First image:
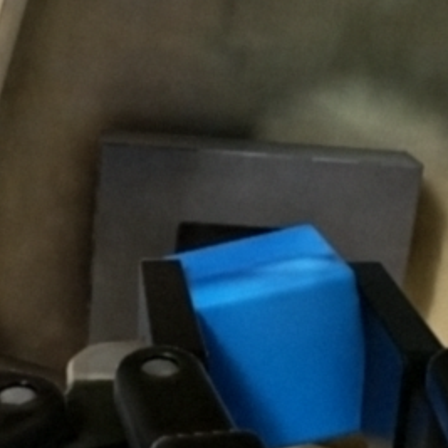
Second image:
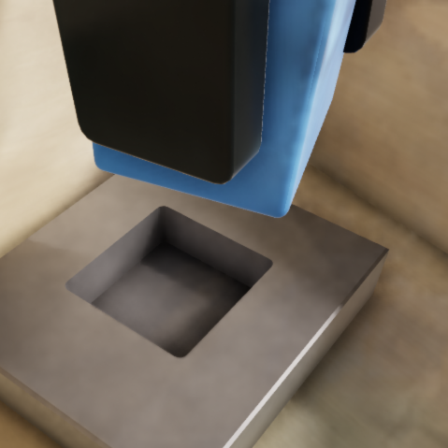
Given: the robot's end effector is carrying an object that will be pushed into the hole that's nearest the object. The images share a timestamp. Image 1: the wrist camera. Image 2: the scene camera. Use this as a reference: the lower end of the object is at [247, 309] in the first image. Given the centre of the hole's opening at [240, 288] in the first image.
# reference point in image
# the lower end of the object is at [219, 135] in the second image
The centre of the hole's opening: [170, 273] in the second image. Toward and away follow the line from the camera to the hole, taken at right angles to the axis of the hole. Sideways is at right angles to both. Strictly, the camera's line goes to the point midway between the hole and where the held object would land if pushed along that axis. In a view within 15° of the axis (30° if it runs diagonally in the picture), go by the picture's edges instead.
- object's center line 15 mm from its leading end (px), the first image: [261, 339]
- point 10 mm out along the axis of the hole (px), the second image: [169, 234]
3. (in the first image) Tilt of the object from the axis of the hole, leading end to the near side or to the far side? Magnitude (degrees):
1.9° to the far side
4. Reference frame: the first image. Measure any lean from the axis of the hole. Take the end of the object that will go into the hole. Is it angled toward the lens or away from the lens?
Away from the lens
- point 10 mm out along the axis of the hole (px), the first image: [246, 305]
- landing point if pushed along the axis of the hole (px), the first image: [228, 256]
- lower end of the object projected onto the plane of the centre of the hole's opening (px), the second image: [211, 280]
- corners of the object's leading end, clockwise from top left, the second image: [168, 64], [331, 103], [284, 225], [91, 172]
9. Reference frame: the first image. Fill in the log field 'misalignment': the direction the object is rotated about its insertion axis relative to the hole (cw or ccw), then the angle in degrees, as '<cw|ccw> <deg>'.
ccw 17.3
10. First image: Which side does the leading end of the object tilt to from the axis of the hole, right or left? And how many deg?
2.5° left
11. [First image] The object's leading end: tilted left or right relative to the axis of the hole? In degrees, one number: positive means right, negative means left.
-2.5
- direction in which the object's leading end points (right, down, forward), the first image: [-0.03, -0.24, 0.97]
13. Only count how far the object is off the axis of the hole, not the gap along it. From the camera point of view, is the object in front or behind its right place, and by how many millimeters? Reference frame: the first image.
In front, 7.9 mm
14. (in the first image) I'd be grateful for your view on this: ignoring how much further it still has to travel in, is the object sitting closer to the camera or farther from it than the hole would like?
closer
